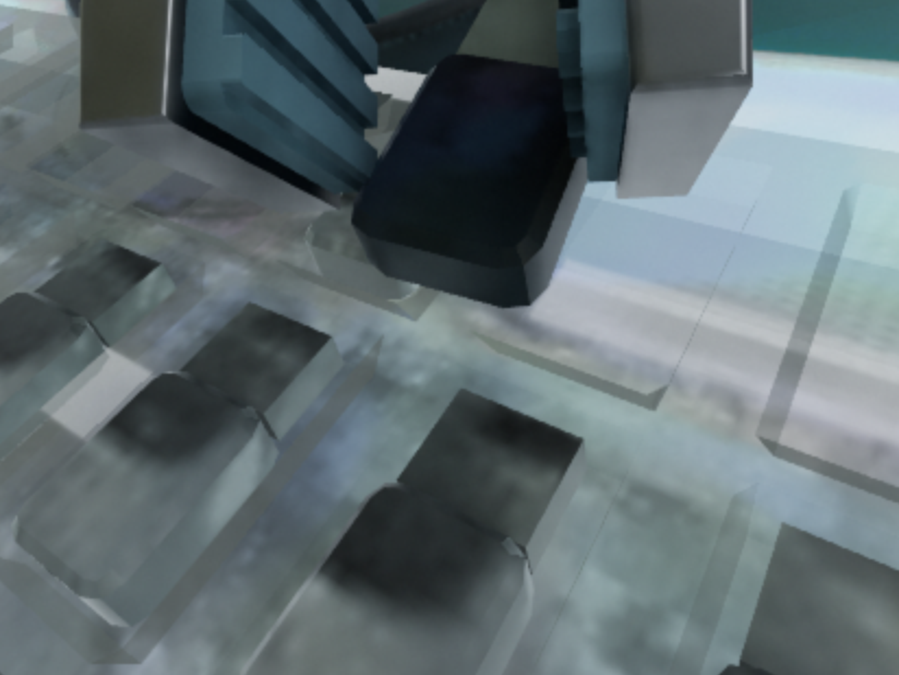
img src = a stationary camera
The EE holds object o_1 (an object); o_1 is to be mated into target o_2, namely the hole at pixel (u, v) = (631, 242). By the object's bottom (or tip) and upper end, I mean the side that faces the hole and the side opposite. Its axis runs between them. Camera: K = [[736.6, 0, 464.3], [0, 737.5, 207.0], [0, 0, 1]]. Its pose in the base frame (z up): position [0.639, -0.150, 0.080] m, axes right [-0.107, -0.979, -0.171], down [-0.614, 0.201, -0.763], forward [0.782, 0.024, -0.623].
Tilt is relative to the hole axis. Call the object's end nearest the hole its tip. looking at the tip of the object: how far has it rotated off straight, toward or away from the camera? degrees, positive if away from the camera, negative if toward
+13.2°

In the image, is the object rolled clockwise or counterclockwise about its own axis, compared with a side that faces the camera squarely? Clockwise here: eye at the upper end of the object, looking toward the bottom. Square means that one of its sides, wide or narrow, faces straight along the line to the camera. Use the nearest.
clockwise

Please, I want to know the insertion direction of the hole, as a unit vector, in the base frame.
[0.00, 0.00, -1.00]

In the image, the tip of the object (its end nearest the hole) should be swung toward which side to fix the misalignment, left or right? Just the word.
right

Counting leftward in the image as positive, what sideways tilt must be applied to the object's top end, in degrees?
1.6°

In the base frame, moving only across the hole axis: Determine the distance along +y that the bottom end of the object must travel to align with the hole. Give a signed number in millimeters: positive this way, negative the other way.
-11.4

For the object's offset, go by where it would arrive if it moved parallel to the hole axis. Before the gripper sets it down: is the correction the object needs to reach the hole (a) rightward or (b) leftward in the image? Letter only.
a

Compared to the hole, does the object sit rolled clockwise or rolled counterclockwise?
counterclockwise

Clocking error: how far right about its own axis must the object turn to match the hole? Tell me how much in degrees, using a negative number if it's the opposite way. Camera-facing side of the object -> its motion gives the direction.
-8.1

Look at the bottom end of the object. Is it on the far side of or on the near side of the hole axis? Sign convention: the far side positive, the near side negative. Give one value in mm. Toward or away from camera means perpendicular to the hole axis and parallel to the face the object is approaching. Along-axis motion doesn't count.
-7.6

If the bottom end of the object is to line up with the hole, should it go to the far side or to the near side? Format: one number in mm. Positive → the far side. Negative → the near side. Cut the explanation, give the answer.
+7.6

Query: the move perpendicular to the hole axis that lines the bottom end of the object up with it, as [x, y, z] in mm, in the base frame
[5.8, -11.4, 0.0]
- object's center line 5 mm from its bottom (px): (504, 112)
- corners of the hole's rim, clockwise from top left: (610, 136), (772, 166), (661, 399), (468, 329)
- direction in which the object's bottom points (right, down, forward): [0.15, 0.60, 0.79]
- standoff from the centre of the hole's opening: 18.3 mm
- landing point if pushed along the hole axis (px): (535, 303)
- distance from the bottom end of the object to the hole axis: 12.8 mm
